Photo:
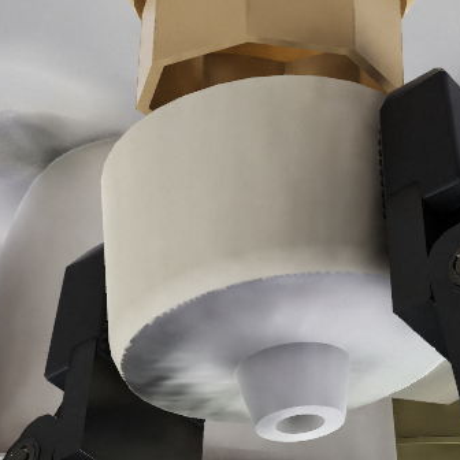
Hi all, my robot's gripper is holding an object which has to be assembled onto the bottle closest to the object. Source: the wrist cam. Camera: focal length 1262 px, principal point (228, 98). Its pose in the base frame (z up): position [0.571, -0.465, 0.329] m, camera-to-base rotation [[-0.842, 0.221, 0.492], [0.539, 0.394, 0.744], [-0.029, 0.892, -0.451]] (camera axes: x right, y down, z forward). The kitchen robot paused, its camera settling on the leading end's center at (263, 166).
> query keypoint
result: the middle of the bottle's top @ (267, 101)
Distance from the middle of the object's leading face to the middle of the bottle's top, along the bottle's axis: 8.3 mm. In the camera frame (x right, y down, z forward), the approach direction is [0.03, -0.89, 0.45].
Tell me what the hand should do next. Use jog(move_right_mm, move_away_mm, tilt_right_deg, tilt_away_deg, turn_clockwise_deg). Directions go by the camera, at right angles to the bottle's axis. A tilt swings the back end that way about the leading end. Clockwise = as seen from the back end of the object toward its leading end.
jog(0.3, 0.1, -7, 10, 0)
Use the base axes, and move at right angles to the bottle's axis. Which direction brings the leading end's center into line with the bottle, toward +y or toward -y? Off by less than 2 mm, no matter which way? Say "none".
none
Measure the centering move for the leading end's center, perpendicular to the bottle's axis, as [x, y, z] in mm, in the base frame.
[-0.2, 0.3, 0.0]
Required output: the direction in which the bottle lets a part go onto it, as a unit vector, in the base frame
[0.00, 0.00, -1.00]
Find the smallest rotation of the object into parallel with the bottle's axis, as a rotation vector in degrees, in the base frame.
[-5, 11, 0]
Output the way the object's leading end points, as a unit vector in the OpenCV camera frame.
[-0.09, -0.80, 0.60]
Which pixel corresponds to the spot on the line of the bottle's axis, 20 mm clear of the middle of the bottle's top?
(264, 264)
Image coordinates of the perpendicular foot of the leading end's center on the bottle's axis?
(266, 166)
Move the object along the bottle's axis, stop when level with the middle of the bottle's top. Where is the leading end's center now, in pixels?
(265, 101)
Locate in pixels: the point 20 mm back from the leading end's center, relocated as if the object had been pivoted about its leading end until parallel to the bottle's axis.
(260, 338)
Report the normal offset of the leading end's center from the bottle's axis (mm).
0
